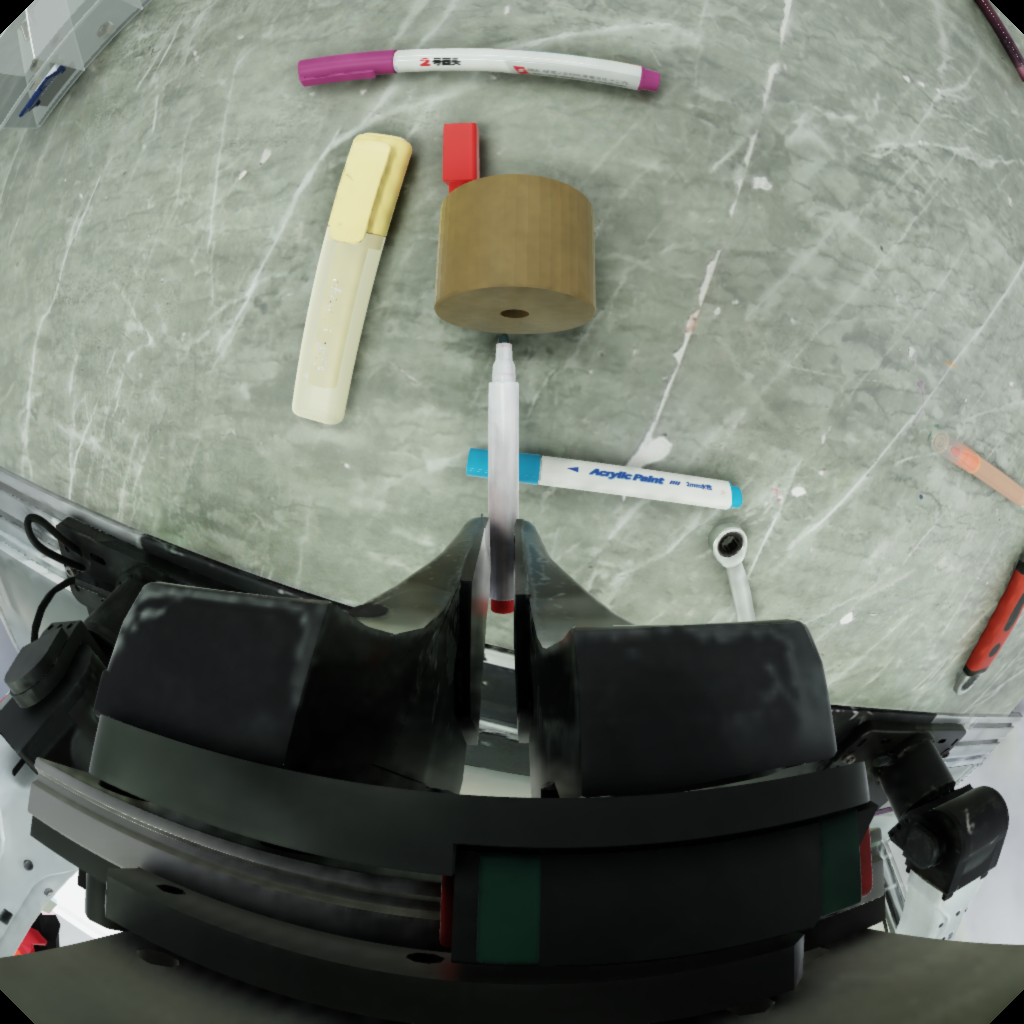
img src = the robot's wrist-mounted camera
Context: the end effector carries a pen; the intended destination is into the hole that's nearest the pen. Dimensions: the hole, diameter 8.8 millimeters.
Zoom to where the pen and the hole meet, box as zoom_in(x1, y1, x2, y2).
zoom_in(450, 290, 580, 420)
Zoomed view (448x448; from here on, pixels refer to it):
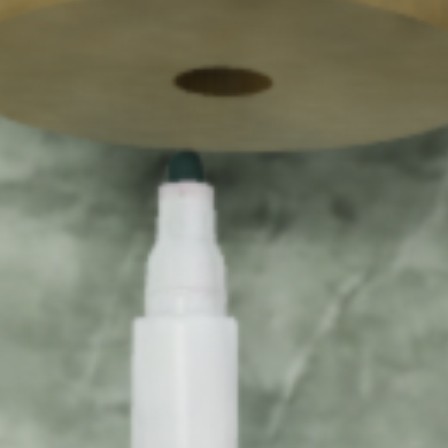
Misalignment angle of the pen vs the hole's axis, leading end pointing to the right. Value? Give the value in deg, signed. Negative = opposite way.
-1
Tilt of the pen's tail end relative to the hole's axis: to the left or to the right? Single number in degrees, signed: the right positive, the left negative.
+1
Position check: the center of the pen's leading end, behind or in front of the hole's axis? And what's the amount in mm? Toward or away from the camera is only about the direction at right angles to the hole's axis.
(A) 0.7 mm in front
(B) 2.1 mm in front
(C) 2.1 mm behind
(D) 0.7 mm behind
C
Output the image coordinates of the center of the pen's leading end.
[186, 150]
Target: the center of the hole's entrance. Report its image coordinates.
[223, 82]
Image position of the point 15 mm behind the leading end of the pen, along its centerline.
[185, 313]
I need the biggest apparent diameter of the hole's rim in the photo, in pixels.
99
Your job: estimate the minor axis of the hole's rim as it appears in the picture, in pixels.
29
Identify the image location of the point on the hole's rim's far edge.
[222, 96]
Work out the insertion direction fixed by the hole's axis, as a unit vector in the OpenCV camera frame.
[0.02, -0.99, -0.10]
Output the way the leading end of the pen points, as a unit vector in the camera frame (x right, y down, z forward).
[0.00, -0.99, -0.12]
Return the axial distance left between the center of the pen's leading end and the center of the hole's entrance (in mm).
5.9
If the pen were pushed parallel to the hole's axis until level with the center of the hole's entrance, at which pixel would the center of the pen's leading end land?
[188, 88]
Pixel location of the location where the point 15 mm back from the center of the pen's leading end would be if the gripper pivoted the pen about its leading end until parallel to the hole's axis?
[182, 312]
